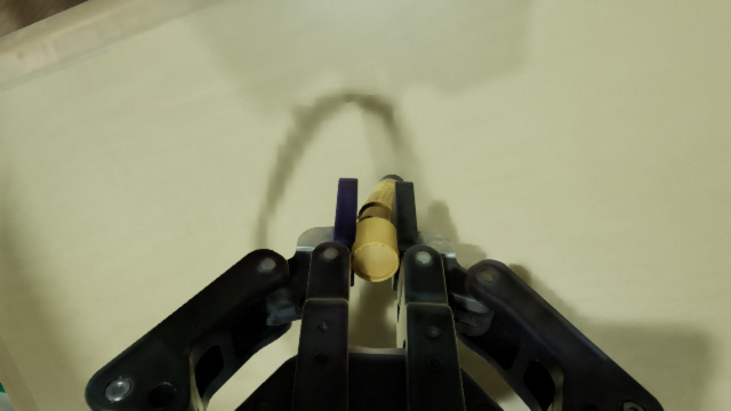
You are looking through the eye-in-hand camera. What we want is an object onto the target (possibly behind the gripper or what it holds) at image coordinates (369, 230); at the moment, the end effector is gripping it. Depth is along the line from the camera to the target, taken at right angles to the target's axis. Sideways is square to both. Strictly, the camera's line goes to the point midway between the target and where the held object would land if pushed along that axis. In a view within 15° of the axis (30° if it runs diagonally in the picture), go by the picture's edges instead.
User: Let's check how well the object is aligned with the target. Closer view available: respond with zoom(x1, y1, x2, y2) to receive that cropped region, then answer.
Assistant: zoom(340, 160, 460, 280)
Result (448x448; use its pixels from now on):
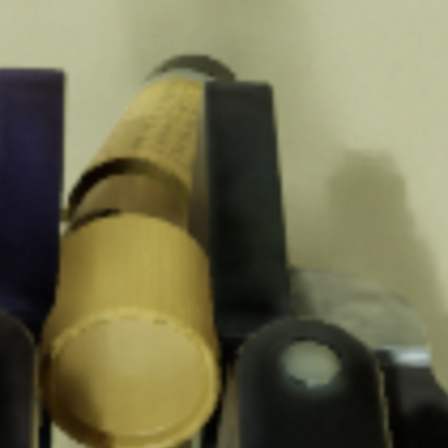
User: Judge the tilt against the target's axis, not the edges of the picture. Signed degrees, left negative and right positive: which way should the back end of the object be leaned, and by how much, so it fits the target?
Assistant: -14°
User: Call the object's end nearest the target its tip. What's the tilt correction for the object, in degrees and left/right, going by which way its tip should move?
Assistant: 14° right
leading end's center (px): (129,284)
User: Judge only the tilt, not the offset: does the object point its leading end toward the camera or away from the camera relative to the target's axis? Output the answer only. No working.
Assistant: toward
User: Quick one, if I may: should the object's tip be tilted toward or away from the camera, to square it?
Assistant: Away
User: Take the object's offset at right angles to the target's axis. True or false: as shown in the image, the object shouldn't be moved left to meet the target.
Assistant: False
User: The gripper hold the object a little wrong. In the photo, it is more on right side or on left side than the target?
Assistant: Right side
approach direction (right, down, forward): [0.18, -0.28, 0.94]
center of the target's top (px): (110,264)
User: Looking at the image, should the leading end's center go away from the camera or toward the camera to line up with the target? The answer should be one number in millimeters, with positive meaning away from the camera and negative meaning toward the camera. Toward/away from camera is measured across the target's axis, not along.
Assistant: 5.6
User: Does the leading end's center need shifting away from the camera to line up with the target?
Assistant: yes
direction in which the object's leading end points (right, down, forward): [0.02, -0.50, 0.87]
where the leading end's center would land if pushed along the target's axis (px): (156,228)
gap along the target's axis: 16.3 mm
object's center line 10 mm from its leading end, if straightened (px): (110,324)
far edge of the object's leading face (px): (94,346)
